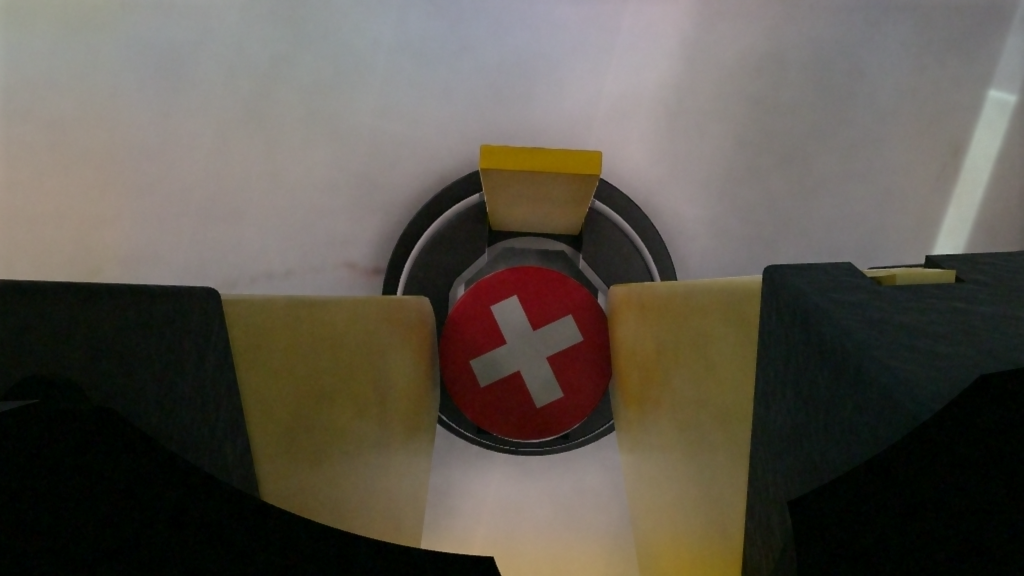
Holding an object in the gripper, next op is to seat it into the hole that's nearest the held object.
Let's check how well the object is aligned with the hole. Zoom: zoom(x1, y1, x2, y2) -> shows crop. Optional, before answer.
zoom(260, 90, 690, 520)
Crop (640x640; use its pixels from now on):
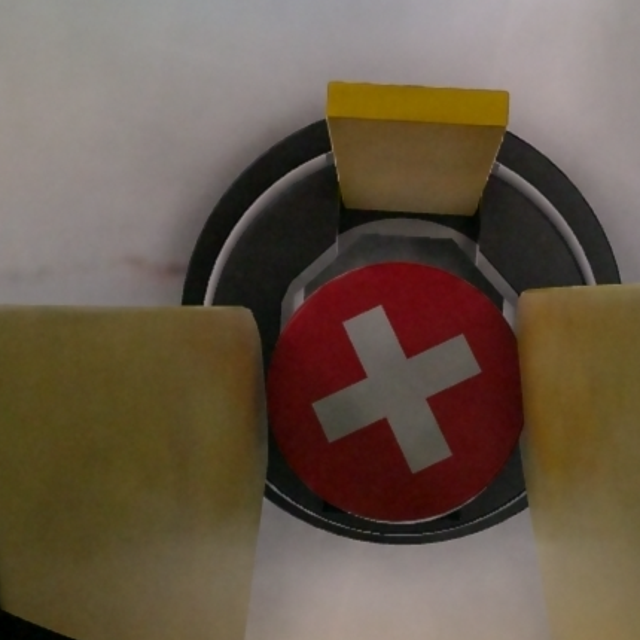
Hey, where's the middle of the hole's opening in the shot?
(400, 365)
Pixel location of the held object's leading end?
(399, 400)
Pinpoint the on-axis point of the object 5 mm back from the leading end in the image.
(397, 392)
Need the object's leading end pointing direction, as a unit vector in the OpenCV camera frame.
[0.05, 0.22, 0.97]
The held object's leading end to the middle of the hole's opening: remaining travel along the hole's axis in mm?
Can't tell exactly from nearly end-on: roughly 13 to 26 mm. A look from the side would help.
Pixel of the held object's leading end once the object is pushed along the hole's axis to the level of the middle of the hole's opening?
(400, 364)
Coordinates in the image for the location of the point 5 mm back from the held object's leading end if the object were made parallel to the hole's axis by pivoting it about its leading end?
(398, 412)
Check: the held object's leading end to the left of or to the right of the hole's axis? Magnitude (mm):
0.0 mm
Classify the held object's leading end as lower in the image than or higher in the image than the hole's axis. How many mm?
0.0 mm
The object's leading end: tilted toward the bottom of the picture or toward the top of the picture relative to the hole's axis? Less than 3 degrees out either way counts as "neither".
down
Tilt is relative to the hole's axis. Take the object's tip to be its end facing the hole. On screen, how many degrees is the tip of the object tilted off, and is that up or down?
20°, down
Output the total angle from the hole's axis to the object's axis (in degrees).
20 degrees
